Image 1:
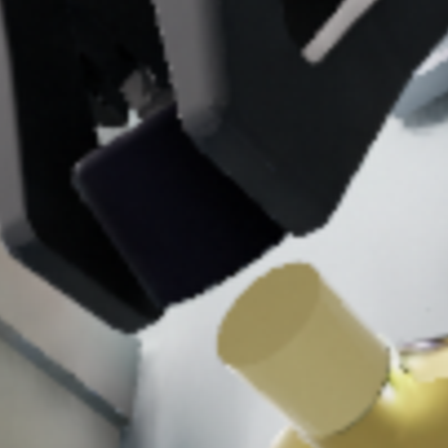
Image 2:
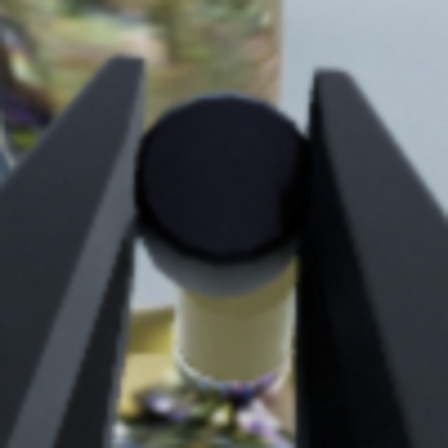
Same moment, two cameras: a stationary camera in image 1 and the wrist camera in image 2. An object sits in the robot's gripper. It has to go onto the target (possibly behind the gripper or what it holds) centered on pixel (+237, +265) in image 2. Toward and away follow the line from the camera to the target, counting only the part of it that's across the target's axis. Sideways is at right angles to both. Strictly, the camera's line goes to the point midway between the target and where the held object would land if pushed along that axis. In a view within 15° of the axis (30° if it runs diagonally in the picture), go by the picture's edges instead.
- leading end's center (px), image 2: (221, 217)
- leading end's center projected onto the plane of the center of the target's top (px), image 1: (283, 307)
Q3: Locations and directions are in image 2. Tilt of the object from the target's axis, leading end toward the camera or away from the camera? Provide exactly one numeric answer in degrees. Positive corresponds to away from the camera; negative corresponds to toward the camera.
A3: +24
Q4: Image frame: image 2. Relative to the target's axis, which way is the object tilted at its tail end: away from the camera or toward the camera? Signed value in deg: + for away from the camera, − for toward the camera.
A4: -24
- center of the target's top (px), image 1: (268, 312)
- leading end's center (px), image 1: (237, 260)
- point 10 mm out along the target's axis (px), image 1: (197, 241)
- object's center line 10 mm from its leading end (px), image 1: (172, 162)
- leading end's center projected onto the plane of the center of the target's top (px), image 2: (219, 261)
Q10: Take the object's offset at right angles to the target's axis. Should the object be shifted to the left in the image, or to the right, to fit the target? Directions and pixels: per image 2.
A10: It should be shifted to the right.
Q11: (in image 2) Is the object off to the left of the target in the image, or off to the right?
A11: It's off to the left.
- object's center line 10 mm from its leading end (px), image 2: (224, 187)
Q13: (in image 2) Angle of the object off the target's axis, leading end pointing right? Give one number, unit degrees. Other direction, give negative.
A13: -1
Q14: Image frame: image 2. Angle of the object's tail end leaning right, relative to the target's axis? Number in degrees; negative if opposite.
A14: +1
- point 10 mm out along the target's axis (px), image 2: (241, 199)
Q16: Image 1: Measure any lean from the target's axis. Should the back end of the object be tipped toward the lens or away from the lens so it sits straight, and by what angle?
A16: Toward the lens, 21°
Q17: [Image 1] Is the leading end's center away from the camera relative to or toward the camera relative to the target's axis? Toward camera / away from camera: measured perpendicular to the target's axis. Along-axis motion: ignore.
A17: toward
